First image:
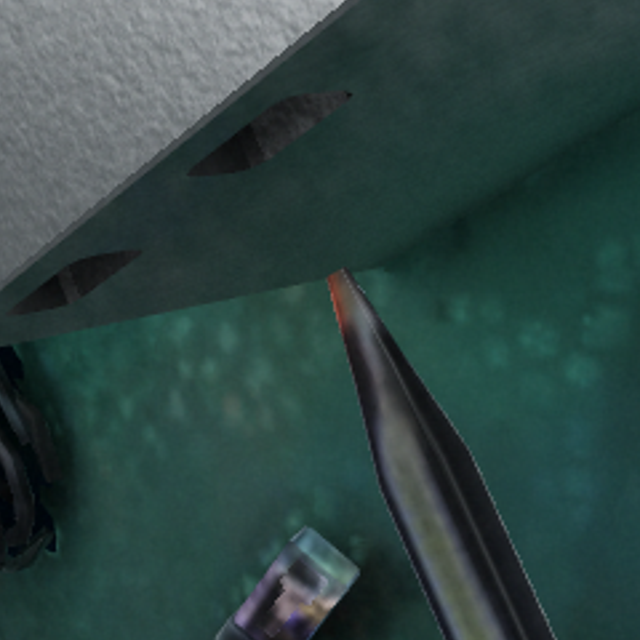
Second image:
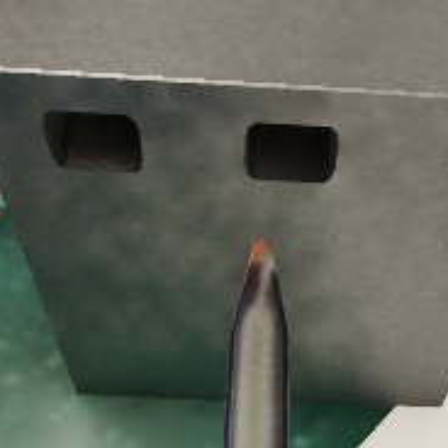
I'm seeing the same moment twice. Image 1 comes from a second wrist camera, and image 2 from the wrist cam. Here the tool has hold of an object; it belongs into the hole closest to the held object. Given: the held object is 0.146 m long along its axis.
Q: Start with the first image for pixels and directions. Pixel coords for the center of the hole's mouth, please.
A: [268, 135]
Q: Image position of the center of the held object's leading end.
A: [336, 272]
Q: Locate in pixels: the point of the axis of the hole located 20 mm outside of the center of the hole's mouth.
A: [355, 337]
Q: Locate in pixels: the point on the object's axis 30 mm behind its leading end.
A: [465, 562]
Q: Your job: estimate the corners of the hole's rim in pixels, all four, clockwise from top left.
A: [176, 179], [285, 94], [363, 89], [253, 170]
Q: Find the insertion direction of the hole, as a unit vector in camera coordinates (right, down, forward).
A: [-0.39, -0.92, 0.06]
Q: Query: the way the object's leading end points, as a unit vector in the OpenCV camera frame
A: [-0.40, -0.91, 0.04]
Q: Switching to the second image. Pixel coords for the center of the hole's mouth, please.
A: [290, 154]
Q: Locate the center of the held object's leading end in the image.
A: [263, 241]
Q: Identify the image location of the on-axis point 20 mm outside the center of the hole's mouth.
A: [289, 248]
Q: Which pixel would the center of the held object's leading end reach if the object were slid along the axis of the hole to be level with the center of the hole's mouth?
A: [264, 185]
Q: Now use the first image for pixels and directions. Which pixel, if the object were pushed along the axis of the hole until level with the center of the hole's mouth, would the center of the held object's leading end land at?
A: [285, 151]
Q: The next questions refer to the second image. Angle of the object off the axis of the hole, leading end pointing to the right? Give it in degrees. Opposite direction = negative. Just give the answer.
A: 0
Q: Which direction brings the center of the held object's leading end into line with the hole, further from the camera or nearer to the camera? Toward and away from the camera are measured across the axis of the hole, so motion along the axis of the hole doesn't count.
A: nearer
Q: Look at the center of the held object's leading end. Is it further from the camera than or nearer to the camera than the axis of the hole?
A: further
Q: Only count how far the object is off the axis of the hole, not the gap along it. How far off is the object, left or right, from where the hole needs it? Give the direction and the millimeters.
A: 4 mm left
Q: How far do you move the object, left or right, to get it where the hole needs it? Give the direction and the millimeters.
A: 4 mm right
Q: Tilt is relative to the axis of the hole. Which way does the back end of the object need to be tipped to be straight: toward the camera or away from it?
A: The back end needs to be tipped toward the camera.
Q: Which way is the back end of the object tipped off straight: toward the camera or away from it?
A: The back end is tipped away from the camera.
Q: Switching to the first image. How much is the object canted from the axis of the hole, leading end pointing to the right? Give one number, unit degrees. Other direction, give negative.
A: -1
